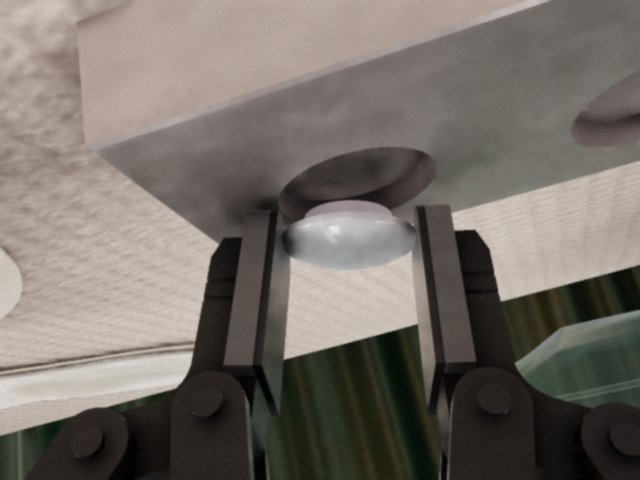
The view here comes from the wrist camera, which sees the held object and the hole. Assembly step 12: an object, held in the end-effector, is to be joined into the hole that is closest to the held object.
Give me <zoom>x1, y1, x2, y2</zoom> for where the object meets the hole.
<zoom>120, 40, 490, 410</zoom>
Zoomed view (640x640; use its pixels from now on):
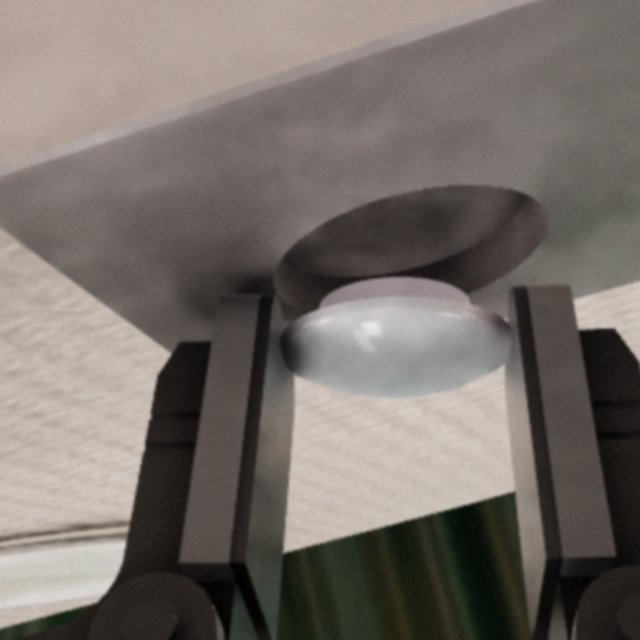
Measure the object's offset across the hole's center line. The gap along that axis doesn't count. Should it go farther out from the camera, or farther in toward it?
Farther in toward the camera, 3.2 mm.
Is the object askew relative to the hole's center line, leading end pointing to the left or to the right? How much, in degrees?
Right, 11°
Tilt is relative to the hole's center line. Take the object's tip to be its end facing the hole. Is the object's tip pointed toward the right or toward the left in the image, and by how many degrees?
Toward the right, 11°
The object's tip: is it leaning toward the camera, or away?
away
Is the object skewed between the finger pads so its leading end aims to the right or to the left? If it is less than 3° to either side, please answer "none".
none
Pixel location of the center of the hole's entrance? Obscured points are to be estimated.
(411, 259)
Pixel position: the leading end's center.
(394, 308)
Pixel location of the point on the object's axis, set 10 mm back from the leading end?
(397, 383)
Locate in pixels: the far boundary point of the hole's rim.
(421, 308)
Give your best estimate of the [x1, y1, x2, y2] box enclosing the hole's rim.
[274, 185, 547, 317]
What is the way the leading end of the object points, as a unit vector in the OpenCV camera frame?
[-0.01, -0.93, 0.36]
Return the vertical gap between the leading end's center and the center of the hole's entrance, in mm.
4.7 mm
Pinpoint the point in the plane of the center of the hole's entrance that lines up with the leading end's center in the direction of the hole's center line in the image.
(386, 275)
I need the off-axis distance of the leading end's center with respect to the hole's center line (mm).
4.8 mm
